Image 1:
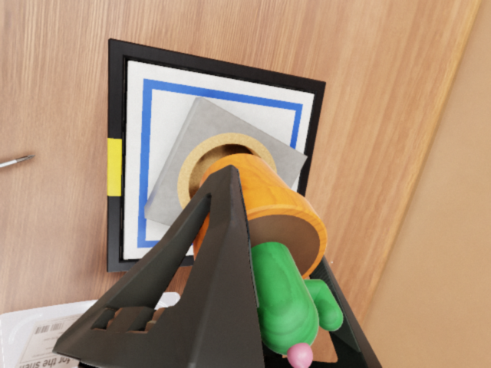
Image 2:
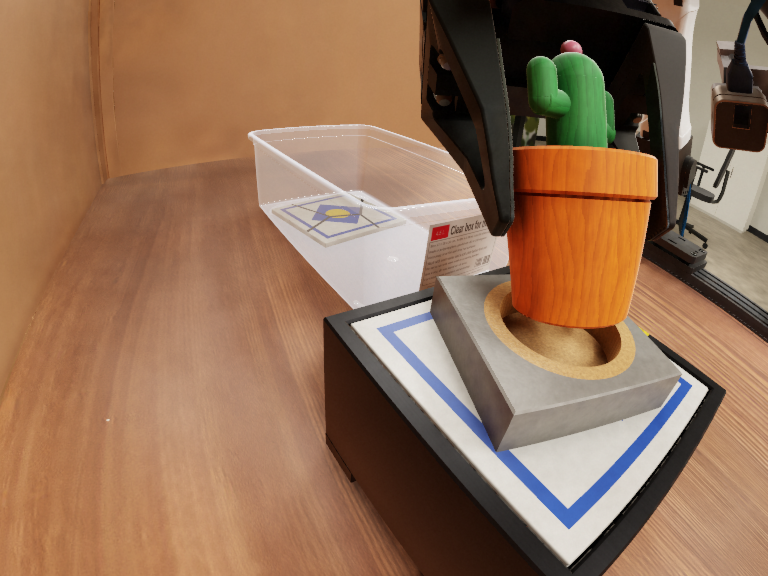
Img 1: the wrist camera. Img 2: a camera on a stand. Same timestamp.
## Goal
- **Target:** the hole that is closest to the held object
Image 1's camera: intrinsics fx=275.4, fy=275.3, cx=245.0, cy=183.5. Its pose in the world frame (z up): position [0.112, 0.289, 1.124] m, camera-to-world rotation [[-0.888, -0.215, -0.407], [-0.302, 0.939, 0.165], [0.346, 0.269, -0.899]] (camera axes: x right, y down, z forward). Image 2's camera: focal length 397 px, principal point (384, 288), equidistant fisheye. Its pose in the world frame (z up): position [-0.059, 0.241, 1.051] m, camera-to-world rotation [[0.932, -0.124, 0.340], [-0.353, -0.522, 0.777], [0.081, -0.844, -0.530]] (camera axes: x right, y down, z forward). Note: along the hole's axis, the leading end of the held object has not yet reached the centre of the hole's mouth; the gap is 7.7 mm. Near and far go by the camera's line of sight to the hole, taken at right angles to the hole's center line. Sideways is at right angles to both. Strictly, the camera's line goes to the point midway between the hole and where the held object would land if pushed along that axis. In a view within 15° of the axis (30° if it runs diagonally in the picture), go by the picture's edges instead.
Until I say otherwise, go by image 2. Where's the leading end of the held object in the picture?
(569, 308)

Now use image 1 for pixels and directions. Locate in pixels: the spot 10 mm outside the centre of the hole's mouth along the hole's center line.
(235, 190)

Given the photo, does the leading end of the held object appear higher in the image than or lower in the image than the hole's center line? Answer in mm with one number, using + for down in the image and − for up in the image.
-1

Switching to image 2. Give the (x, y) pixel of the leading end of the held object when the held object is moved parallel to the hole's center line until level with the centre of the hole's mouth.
(563, 325)

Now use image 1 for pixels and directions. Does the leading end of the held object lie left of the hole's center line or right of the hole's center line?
Right

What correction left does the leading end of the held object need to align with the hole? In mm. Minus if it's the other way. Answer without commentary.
+2

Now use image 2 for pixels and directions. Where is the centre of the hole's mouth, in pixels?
(562, 321)

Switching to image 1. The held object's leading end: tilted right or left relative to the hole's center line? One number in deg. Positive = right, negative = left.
+6

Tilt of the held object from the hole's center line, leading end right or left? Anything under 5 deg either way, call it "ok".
Right

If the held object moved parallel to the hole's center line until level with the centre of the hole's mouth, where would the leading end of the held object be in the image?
(233, 182)

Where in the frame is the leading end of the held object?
(237, 186)

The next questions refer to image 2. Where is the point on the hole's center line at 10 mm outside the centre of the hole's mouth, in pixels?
(570, 300)

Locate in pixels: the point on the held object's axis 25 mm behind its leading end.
(575, 241)

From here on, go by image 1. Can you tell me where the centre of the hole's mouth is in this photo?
(230, 185)

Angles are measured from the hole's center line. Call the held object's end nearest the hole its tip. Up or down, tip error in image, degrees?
Up 17°

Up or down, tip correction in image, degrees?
Down 17°
